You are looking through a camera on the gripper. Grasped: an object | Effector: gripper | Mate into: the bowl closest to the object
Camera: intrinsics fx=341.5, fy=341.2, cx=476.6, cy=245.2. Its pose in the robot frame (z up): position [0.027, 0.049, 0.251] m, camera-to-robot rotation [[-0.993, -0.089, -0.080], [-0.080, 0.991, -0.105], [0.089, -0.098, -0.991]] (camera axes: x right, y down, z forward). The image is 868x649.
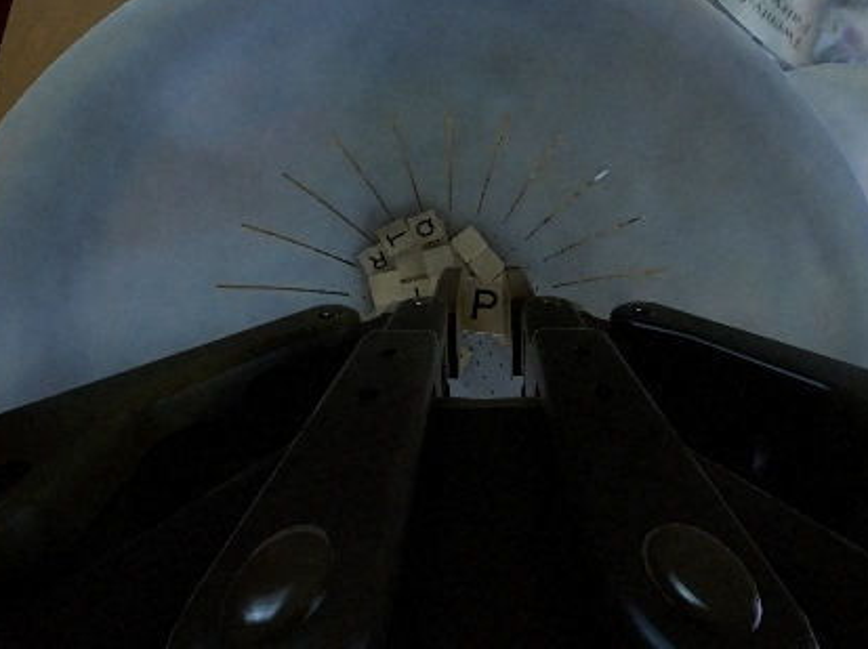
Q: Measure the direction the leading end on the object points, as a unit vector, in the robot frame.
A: [-0.13, 0.24, -0.96]
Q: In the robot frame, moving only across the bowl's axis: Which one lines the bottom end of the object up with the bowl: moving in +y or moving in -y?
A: +y
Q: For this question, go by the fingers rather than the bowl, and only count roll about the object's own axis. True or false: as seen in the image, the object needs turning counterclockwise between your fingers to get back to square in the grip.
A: True
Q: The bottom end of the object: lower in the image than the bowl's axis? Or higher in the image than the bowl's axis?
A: higher
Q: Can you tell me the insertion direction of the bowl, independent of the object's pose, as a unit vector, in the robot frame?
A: [0.00, 0.00, -1.00]
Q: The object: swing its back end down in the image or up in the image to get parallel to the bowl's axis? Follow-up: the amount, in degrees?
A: Unclear from this view: somewhere between 1° down and 47° down. I'd look again from closer, or from another side.
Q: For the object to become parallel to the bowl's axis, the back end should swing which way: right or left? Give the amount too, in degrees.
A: Unclear from this view: probably between 3° left and 43° right. A closer look or another angle would help.
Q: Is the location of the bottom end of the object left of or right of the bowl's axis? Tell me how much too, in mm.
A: right, 10.3 mm
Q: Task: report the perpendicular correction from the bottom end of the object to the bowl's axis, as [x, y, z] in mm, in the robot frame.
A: [9.4, 11.5, 0.0]
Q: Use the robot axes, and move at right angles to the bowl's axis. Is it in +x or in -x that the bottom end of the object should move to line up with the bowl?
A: +x
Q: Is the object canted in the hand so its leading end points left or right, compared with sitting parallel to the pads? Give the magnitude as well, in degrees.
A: Can't tell exactly from this view: somewhere between 26° left and 13° right. A closer look or another angle would help.
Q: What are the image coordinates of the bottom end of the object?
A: (485,307)
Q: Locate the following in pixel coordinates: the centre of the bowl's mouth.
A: (455,326)
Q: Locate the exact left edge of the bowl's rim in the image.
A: (205,329)
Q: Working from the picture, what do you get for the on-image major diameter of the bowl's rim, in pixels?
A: 478 px
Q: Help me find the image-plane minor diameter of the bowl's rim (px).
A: 463 px
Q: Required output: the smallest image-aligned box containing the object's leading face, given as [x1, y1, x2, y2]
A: [456, 279, 514, 337]
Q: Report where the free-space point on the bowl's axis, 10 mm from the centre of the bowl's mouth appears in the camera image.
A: (456,329)
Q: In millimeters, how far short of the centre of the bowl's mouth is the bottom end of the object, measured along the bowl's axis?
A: Hard to tell when looking along the axis: roughly 15 to 32 mm. A side view would settle it.
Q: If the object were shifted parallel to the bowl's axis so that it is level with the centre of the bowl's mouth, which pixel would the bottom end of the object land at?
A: (478,302)
